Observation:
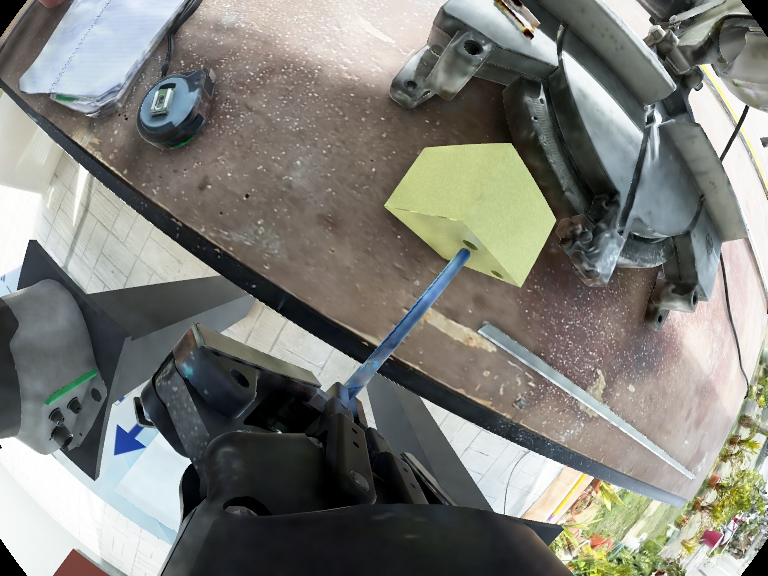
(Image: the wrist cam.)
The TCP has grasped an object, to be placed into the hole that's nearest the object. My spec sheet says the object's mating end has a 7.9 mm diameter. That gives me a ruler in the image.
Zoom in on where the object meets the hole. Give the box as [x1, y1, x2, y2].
[420, 210, 520, 310]
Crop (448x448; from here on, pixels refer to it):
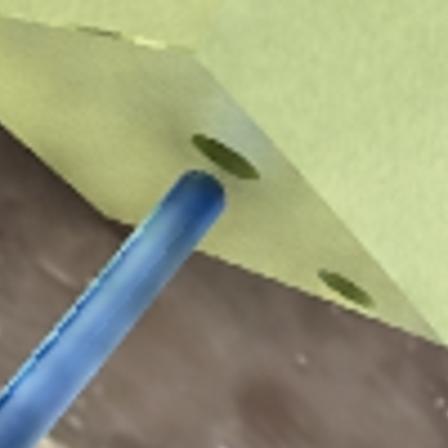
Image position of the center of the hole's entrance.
[224, 157]
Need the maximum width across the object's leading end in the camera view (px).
55 px
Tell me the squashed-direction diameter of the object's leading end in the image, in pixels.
30 px
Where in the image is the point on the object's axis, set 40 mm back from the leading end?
[47, 382]
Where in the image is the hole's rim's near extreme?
[230, 148]
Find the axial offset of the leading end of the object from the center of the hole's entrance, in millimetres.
3.2 mm
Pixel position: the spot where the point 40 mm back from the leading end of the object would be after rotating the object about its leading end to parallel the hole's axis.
[61, 420]
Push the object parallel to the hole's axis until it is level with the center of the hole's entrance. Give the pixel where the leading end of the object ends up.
[219, 167]
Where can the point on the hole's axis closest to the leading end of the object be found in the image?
[213, 176]
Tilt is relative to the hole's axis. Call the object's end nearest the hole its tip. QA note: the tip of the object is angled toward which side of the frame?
Right
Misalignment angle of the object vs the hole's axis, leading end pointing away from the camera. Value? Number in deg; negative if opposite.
19.6
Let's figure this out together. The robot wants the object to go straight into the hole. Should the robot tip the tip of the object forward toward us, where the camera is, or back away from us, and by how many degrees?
Forward toward us, 19.6 degrees.
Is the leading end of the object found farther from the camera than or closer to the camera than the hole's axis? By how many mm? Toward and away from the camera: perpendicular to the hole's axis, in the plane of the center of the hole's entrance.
Hard to tell from this view: probably between 2.0 mm farther and 13.0 mm farther. A closer look or another angle would help.
